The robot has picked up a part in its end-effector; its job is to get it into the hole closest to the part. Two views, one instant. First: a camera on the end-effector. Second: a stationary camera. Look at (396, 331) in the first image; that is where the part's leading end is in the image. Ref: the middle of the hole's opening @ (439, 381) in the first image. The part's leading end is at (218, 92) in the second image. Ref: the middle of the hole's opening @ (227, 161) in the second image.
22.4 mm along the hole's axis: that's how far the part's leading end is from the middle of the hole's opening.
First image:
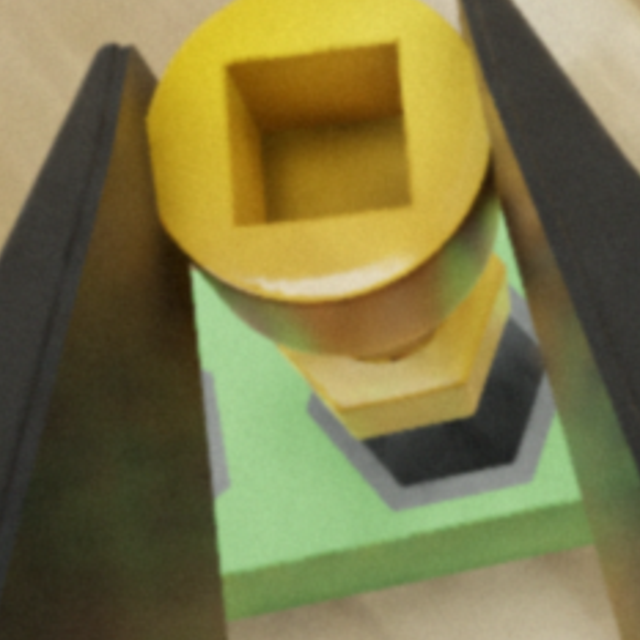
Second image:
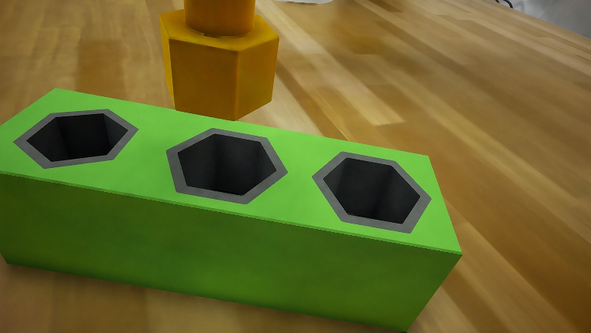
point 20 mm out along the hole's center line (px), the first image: (425, 341)
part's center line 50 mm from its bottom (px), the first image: (342, 198)
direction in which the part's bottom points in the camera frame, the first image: [0.08, 0.25, 0.96]
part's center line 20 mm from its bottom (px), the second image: (219, 16)
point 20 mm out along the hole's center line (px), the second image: (229, 104)
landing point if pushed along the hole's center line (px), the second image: (217, 157)
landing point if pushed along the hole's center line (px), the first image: (414, 377)

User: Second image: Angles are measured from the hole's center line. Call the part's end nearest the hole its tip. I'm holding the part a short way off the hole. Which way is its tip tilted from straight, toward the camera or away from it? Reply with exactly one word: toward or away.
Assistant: away

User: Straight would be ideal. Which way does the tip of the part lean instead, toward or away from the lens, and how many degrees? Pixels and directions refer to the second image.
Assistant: Away from the lens, 2°

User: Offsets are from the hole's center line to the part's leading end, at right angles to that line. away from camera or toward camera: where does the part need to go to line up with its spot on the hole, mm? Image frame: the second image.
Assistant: toward camera, 2.0 mm

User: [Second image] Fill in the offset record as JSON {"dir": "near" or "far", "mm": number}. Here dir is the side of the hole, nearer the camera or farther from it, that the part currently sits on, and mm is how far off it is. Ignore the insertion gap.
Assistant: {"dir": "far", "mm": 2.0}

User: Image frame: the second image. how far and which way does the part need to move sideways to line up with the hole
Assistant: 2.8 mm right

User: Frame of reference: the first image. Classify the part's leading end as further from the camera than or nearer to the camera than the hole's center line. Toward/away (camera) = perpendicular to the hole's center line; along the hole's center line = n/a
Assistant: further

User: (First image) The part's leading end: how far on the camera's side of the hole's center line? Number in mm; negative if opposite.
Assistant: -1.8

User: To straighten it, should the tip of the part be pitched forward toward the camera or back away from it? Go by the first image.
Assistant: The tip should be pitched forward toward the camera.

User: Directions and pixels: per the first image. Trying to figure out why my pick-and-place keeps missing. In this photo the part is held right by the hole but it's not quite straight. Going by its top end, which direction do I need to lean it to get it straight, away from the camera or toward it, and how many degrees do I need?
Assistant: Away from the camera, 2°
